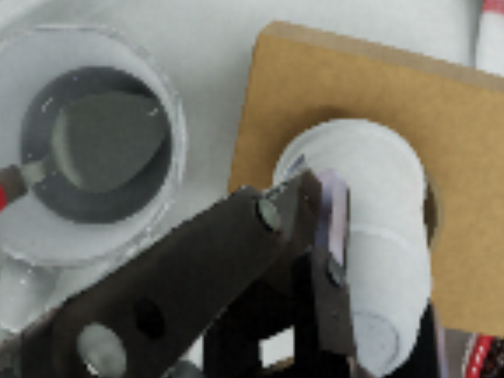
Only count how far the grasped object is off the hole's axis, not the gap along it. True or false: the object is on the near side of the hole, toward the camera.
True

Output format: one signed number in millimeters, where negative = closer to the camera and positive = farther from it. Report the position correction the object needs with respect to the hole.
14.1

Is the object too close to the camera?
Yes.

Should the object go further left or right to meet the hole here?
right

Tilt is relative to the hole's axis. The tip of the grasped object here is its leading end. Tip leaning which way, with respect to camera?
Toward the camera.

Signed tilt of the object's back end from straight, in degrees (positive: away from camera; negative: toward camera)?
+9°

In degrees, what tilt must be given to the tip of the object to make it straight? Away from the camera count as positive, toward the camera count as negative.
+9°
